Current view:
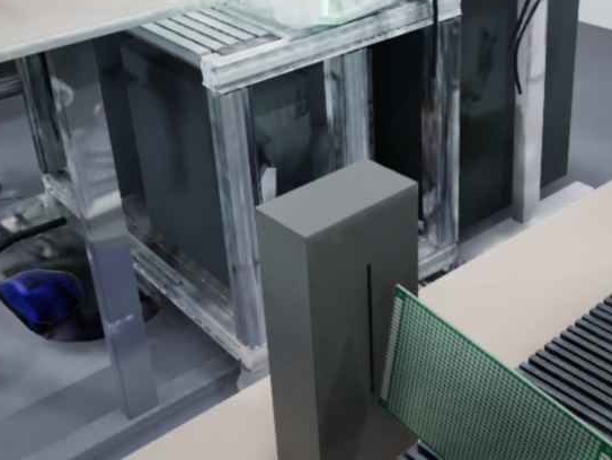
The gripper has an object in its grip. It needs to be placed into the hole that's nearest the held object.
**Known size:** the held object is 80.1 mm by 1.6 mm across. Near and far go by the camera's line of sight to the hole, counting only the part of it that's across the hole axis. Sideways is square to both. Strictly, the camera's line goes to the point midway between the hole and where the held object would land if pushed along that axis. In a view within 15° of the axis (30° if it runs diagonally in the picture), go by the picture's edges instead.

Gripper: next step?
Swing the object's tail end 4.9° toward the top of the picture and 8.3° nearer to the camera, pivoting on its leading end. Move the object 1 mm toward the top of the picture and 2 mm nearer to the camera. Then slide it straight in.
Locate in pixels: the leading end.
x=387, y=346
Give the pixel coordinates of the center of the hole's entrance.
x=370, y=332
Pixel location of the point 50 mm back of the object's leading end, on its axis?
x=464, y=408
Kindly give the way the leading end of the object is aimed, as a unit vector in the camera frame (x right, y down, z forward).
[-0.69, -0.44, 0.57]
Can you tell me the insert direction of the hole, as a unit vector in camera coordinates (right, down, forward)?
[-0.68, -0.30, 0.67]
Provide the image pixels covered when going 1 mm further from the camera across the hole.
1.2
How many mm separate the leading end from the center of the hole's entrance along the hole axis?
11 mm
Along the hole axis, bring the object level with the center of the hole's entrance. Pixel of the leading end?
x=371, y=335
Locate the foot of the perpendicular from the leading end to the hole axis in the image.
x=386, y=343
